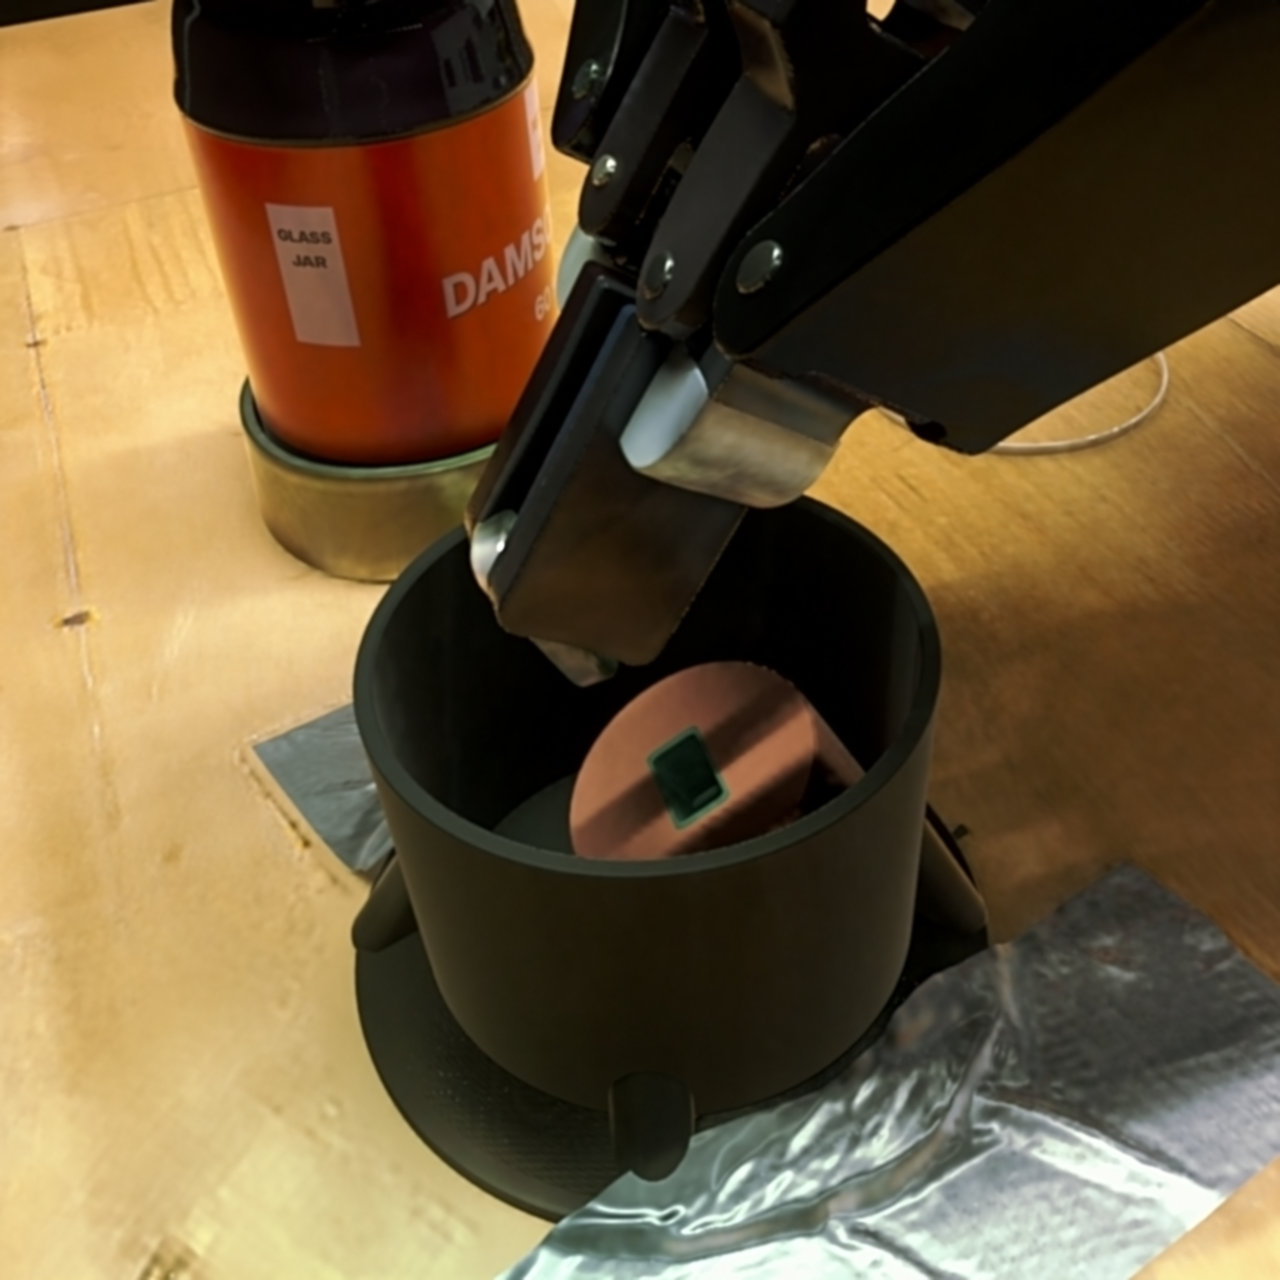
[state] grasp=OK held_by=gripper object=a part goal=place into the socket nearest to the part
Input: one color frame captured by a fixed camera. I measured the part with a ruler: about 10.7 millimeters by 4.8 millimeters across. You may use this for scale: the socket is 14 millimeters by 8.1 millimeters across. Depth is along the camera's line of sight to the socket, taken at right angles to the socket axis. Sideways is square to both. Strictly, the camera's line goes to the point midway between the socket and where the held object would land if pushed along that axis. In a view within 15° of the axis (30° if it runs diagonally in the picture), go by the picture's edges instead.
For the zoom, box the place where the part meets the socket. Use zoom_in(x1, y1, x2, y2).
zoom_in(360, 400, 930, 970)
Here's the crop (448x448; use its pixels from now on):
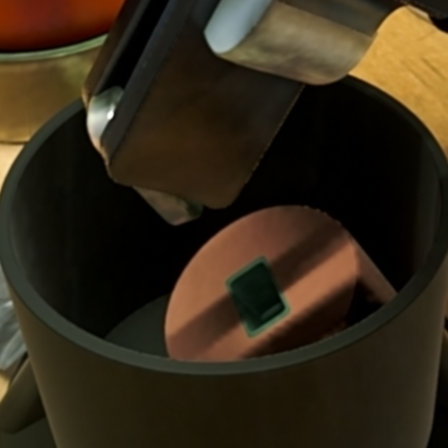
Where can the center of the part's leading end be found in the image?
(192, 205)
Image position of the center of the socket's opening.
(256, 295)
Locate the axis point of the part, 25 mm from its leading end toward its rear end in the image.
(103, 108)
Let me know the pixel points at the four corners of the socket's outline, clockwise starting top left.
(228, 283), (262, 260), (286, 309), (250, 333)
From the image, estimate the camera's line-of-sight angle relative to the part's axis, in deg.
50°
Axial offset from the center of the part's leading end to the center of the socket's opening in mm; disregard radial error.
34.2 mm
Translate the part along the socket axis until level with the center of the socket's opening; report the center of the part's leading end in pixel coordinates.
(290, 309)
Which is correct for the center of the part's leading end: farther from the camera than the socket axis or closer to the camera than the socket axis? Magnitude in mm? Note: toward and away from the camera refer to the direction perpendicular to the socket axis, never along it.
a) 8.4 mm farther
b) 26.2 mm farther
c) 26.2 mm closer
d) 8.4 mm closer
d
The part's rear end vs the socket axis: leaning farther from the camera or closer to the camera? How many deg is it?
0°
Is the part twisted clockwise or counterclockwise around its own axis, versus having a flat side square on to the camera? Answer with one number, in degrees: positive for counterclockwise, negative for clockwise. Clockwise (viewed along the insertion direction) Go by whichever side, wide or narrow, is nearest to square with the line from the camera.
-34
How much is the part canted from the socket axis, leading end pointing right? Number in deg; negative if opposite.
0
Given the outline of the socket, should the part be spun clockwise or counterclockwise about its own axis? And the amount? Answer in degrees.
Counterclockwise, 22°
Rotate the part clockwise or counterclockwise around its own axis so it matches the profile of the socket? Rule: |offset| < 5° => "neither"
Counterclockwise
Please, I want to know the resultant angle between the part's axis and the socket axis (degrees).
1°
